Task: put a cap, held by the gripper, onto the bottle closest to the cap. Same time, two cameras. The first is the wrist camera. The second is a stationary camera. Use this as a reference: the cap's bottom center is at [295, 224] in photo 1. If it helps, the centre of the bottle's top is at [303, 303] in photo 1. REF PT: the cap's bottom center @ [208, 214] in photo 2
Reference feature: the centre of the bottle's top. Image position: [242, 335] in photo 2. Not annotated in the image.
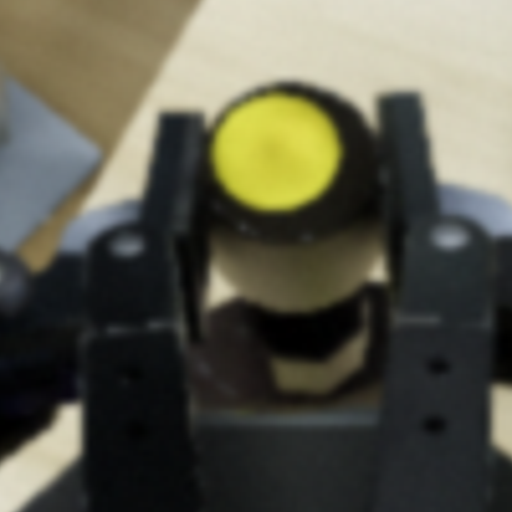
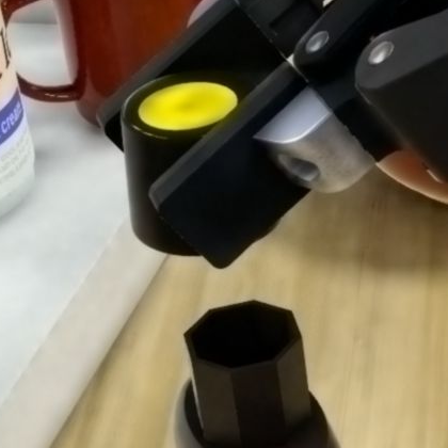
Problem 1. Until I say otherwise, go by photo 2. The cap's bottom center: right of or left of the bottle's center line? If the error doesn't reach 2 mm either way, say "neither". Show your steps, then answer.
Bottom at [208, 214], bottle at [242, 335]
Gap along the axis ≈ 32.1 mm
Pushed straight on, it lands at [228, 339]
Its miss has a component of 14.4 px left
Scale that way ≈ 4.59 px/mm
Offset = 14.4 / 4.59 = 3.1 mm
Answer: Left
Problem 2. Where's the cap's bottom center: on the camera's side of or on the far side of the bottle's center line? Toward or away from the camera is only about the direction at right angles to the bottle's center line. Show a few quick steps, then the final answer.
Photo 2: bottom at [208, 214], bottle at [242, 335]
Photo 1: bottom at [295, 224], bottle at [303, 303]
Let g be the gap along the axis, d the offset away from photo 2's camera, and s the offset to the right in photo 2
s ≈ -3.1 mm
In photo 2 it looks 25.6 mm out along the axis: 0.81 g + 0.59 d = 25.6
In photo 1 it looks 0.3 mm across the axis (right is positive): 0.95 d - 0.3 s = 0.3
Solving: g = 32.1 mm, d = -0.7 mm
Answer: Camera's side
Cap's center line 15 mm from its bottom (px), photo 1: [292, 188]
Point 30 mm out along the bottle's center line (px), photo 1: [296, 246]
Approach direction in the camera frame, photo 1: [0.04, 0.53, 0.85]
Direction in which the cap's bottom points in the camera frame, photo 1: [0.03, 0.52, 0.85]
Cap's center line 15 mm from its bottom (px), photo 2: [198, 150]
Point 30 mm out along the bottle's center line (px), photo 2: [224, 219]
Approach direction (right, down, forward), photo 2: [0.10, 0.80, 0.60]
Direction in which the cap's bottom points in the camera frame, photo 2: [0.10, 0.80, 0.59]
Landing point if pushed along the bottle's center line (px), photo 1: [303, 288]
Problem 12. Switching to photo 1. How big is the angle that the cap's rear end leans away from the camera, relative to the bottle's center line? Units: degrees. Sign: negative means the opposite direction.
-1
